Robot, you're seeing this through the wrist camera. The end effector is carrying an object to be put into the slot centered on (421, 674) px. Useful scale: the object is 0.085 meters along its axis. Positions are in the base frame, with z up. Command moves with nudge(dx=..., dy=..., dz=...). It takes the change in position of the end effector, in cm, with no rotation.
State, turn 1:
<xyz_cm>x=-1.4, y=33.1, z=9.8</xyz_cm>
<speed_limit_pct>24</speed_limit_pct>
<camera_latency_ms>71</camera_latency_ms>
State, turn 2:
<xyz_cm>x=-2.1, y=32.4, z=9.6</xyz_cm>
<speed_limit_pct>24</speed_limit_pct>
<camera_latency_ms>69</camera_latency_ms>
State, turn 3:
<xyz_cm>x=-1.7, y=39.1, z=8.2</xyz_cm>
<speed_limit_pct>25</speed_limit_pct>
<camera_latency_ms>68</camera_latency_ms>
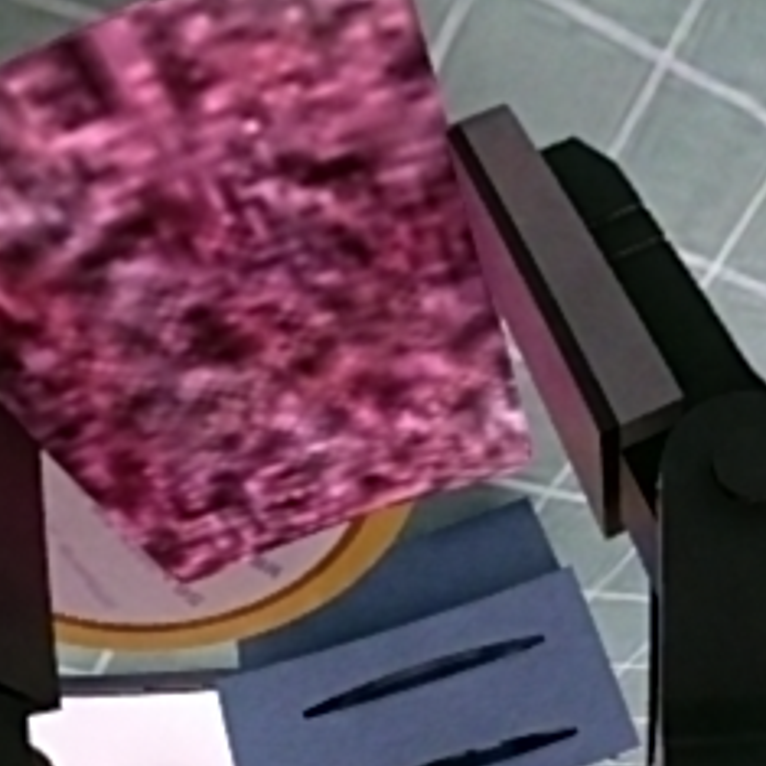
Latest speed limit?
25%
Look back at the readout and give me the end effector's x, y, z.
x=-1.7, y=39.1, z=8.2
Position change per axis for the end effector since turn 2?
x=0.4, y=6.7, z=-1.4
